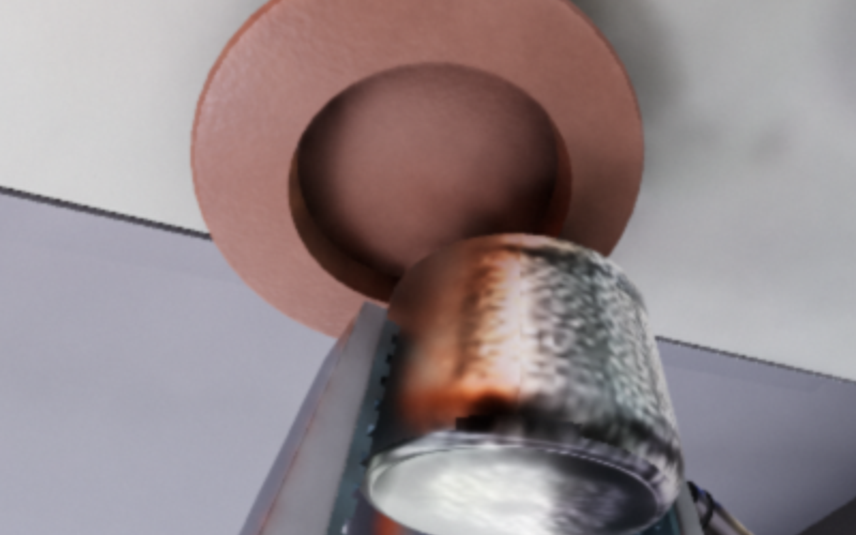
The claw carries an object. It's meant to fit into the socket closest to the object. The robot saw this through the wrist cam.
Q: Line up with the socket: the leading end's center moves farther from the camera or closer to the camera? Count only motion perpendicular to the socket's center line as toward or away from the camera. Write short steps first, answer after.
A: Leading end at (515, 327), socket at (438, 206)
Gap along the axis ≈ 13.1 mm
Pushed straight in, it lands at (505, 292)
Its miss has a component of 98.3 px farther from the camera
Scale that way ≈ 3.08 px/mm
Offset = 98.3 / 3.08 = 31.9 mm
=> Closer
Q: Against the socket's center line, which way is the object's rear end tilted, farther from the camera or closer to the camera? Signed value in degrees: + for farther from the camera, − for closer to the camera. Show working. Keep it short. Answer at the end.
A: If it were straight, the object would be seen about 49° from end-on
It's seen about 53° from end-on
Its rear end leans 53 - 49 = 4° farther from the camera, so its leading end points closer to the camera
=> 4
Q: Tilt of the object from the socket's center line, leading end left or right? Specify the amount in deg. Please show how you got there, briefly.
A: Leading end at (515, 327)
30 mm back along its center line: (513, 447)
If it were straight, that would be at (548, 438)
The difference has a component of 36.2 px left
At about 4.98 px/mm, that's 36.2 / 4.98 = 7.3 mm
Its rear end leans asin(7.3 / 30) = 14° that way, so its leading end points right
=> Right, 14°
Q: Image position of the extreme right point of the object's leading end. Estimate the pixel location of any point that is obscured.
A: (647, 321)
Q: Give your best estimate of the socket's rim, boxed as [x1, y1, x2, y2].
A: [288, 63, 572, 308]
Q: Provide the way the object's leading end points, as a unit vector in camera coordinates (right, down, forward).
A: [0.06, -0.66, 0.75]
